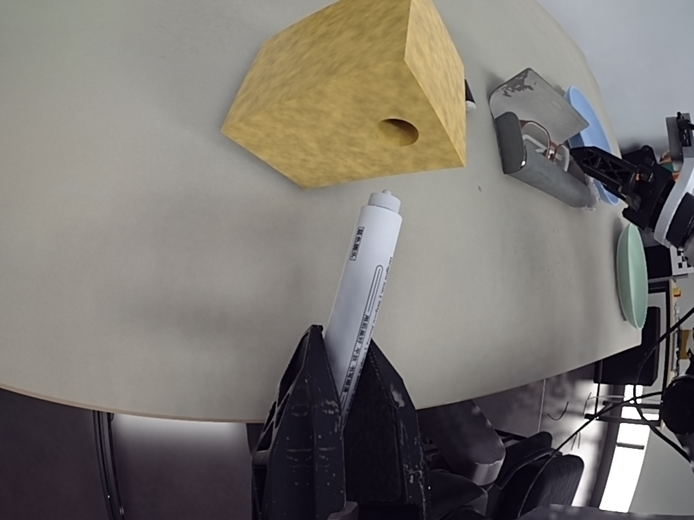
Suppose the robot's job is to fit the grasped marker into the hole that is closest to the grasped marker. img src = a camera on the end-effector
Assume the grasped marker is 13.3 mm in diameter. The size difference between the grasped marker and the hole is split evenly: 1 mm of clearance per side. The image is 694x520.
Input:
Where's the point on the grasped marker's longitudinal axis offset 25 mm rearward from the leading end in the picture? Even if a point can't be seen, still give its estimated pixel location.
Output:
[367, 266]
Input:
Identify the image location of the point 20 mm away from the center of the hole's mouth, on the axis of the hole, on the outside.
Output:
[388, 184]
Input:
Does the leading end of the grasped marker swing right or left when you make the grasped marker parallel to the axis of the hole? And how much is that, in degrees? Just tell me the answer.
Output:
6° left
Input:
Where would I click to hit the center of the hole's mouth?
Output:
[396, 133]
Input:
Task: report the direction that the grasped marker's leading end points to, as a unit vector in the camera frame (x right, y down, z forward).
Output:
[0.27, -0.96, 0.11]
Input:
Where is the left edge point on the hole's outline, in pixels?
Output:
[373, 130]
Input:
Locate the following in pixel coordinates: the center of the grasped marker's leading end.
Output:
[387, 189]
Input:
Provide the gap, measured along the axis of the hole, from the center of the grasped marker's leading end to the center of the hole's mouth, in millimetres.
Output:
20.3
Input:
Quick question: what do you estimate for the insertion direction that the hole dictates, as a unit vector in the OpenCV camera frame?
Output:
[0.18, -0.95, 0.24]
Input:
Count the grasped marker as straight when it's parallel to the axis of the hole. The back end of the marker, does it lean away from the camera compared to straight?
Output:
Yes
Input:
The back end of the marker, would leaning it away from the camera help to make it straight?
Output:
No
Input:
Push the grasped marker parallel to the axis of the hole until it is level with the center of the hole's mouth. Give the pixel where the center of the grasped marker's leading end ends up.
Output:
[394, 138]
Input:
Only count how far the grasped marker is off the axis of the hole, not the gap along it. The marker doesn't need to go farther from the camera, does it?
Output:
No, it doesn't.
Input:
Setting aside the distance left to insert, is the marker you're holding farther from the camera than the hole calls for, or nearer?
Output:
Farther
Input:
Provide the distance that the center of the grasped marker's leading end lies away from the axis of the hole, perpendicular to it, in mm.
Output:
3.1
